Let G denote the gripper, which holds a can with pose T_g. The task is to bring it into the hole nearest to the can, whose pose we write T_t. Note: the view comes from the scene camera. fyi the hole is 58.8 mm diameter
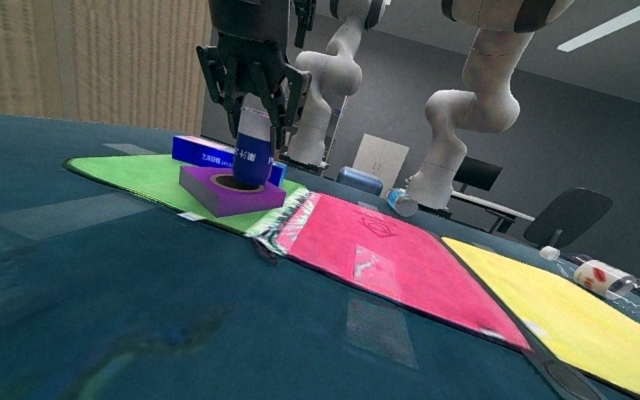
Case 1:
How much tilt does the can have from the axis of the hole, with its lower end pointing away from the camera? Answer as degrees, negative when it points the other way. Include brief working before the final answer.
If it were straight, the can would be seen about 73° from end-on
It's seen about 74° from end-on
Its tail end leans 74 - 73 = 1° farther from the camera, so its lower end points closer to the camera
Final answer: -1
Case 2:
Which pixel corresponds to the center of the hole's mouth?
(238, 182)
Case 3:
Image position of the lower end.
(249, 179)
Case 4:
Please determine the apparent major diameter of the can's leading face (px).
34 px
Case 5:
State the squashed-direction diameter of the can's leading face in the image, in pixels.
9 px
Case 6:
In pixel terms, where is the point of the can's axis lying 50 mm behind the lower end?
(256, 147)
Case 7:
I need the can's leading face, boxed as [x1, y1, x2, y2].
[232, 174, 265, 185]
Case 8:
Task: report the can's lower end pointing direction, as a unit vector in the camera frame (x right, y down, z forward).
[-0.29, 0.91, 0.29]
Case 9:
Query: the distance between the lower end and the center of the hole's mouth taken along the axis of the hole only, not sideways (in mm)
2.3 mm
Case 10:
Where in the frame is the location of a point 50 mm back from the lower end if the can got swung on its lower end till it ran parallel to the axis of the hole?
(256, 147)
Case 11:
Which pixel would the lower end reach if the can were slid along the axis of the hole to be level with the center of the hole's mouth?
(249, 180)
